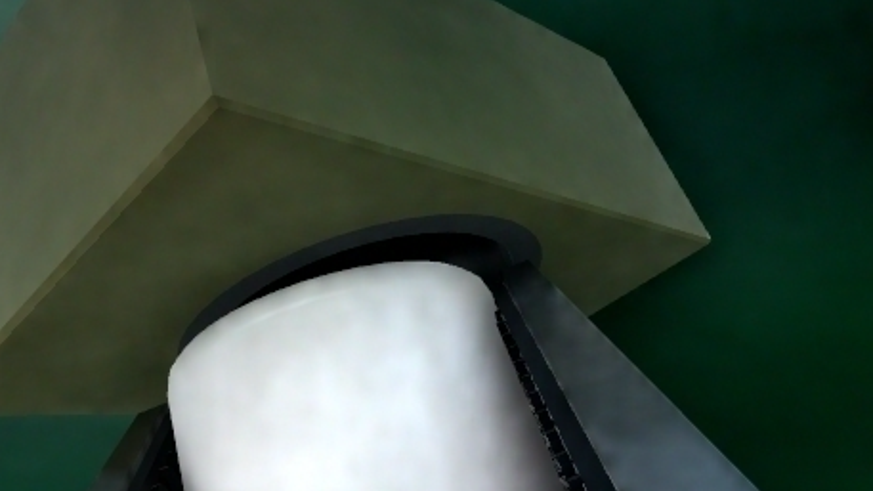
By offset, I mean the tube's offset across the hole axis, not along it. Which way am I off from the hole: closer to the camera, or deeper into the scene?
Closer to the camera.
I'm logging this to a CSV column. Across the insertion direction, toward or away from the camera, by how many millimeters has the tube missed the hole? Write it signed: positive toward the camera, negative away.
9
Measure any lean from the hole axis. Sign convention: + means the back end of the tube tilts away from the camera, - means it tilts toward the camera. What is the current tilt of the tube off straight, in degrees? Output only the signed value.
+3
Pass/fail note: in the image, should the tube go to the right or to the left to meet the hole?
To the right
